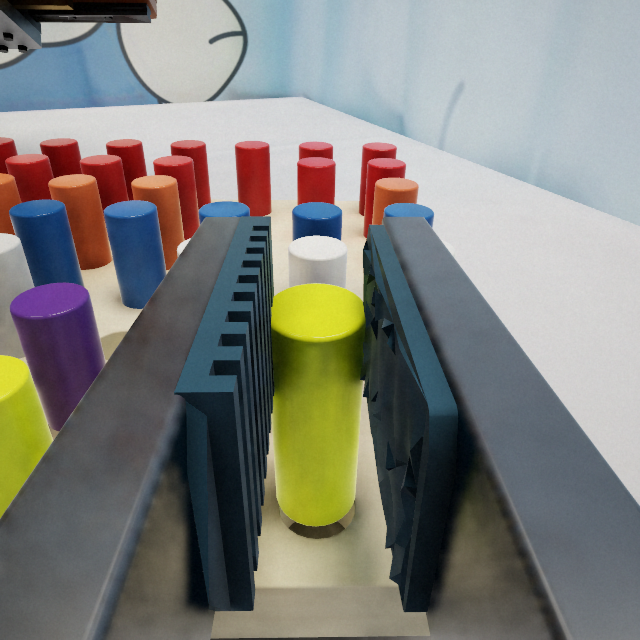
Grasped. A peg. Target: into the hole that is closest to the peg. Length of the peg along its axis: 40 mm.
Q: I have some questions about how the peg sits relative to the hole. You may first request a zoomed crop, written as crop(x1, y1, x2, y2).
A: crop(70, 200, 450, 580)
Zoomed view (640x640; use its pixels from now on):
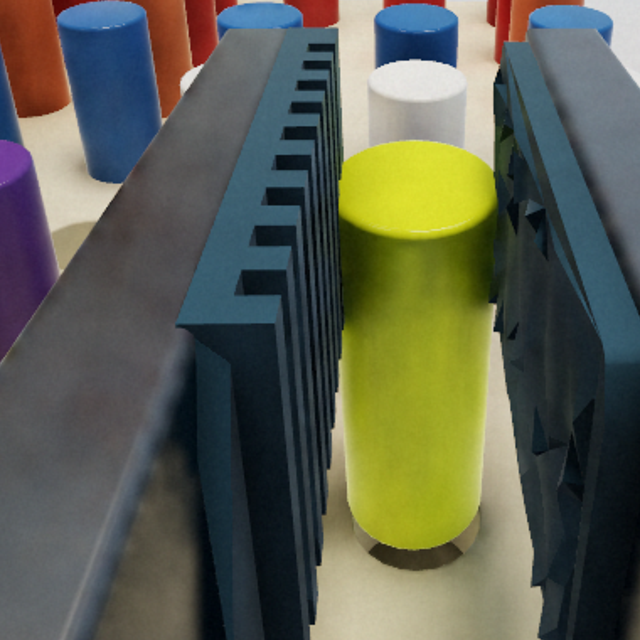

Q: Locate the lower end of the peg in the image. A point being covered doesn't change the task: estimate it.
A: (414, 493)

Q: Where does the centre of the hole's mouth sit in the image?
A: (416, 513)

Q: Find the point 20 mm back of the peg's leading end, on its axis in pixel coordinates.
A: (414, 359)

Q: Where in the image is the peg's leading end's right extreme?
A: (480, 494)

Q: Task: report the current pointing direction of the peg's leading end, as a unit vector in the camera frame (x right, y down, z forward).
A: [-0.01, 0.82, 0.57]

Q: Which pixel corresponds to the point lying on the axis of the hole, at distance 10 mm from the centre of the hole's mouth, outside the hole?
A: (417, 448)

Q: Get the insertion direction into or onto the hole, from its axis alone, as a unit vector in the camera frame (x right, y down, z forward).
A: [-0.02, 0.85, 0.52]

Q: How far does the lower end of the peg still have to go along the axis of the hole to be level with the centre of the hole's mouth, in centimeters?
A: 0.27 cm

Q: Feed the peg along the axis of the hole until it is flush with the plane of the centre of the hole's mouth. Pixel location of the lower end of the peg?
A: (413, 509)

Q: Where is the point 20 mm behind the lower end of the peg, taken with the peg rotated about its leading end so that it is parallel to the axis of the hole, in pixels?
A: (417, 351)

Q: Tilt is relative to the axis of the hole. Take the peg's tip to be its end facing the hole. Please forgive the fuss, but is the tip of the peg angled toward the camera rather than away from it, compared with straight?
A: No

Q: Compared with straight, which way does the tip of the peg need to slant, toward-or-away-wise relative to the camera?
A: Toward the camera

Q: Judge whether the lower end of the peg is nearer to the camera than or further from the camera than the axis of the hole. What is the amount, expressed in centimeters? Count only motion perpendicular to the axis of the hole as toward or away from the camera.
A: 0.04 cm further

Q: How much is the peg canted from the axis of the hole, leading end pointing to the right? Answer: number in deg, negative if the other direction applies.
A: 1

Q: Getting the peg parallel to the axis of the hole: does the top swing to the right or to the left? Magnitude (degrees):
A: 1° right
